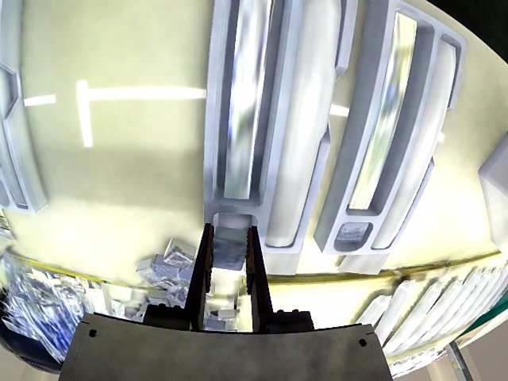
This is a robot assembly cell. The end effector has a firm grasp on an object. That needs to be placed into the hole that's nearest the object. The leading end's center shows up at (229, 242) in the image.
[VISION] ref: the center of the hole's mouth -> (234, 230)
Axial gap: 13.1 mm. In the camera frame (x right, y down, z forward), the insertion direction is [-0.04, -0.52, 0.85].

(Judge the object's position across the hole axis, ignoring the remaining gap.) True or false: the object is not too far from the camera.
False
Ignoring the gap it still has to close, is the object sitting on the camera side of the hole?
No
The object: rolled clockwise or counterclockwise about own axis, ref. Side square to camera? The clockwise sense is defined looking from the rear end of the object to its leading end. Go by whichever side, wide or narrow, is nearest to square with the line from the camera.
Clockwise
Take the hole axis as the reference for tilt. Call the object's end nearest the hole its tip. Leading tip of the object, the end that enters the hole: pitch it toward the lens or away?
Toward the lens
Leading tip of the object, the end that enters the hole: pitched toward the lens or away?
Away
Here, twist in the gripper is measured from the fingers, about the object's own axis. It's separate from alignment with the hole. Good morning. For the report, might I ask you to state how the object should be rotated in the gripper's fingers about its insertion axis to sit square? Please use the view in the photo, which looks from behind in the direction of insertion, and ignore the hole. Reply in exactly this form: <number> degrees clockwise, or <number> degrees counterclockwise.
7 degrees counterclockwise
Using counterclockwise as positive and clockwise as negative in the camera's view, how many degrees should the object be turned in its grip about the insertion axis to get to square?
+7°
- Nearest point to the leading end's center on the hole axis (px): (234, 240)
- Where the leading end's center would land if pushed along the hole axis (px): (229, 231)
